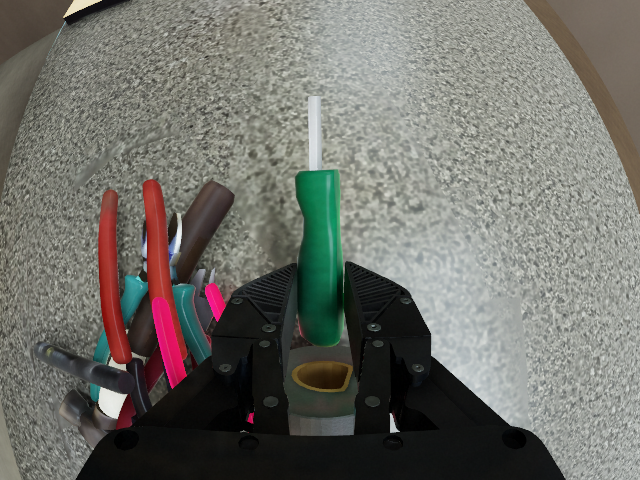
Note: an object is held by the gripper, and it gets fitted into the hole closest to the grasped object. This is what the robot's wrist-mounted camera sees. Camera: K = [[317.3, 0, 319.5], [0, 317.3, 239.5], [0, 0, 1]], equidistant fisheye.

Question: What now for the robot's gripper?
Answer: Tilt the object's tail end 5° away from the camera, pivoting on its leading end. Shift the object 17 mm toward the camera. Then slide it straight in.

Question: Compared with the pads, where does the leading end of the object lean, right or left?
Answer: right
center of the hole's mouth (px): [324, 375]
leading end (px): [323, 342]
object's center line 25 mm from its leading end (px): [322, 303]
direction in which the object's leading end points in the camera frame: [0.03, 0.97, 0.24]
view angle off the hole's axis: 57°
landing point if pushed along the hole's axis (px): [324, 359]
